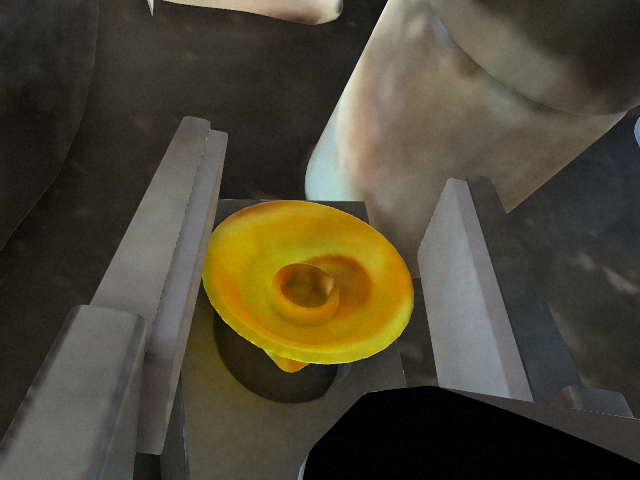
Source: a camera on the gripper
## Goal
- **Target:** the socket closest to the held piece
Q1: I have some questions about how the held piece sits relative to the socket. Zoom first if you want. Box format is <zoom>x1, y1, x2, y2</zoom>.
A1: <zoom>130, 190, 420, 480</zoom>
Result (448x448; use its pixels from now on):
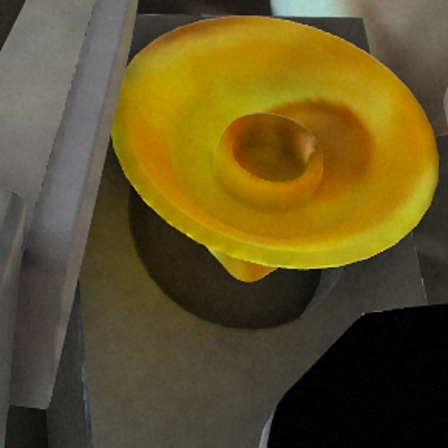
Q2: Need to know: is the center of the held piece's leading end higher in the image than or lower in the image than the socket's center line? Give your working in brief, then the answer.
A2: Leading end at x=250, y=219, socket at x=243, y=213
Gap along the axis ≈ 4.7 mm
Pushed straight in, it lands at x=239, y=231
Its miss has a component of 18.9 px toward the bottom of the picture
Scale that way ≈ 7.49 px/mm
Offset = 18.9 / 7.49 = 2.5 mm
Answer: lower
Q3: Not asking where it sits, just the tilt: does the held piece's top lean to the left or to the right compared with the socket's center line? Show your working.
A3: Leading end at x=250, y=219
10 mm back along its center line: x=266, y=166
If it were straight, that would be at x=275, y=190
The difference has a component of 7.7 px to the left
At about 8.37 px/mm, that's 7.7 / 8.37 = 0.9 mm
Its top leans asin(0.9 / 10) = 5° that way, so its leading end points to the right
Answer: left
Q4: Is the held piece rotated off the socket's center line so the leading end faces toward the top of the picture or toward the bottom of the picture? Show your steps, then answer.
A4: Leading end at x=250, y=219
10 mm back along its center line: x=266, y=166
If it were straight, that would be at x=275, y=190
The difference has a component of 25.1 px toward the top of the picture
At about 8.09 px/mm, that's 25.1 / 8.09 = 3.1 mm
Its top leans asin(3.1 / 10) = 18° that way, so its leading end points toward the bottom of the picture
Answer: down
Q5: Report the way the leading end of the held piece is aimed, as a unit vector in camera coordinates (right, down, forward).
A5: [-0.22, 0.71, 0.67]
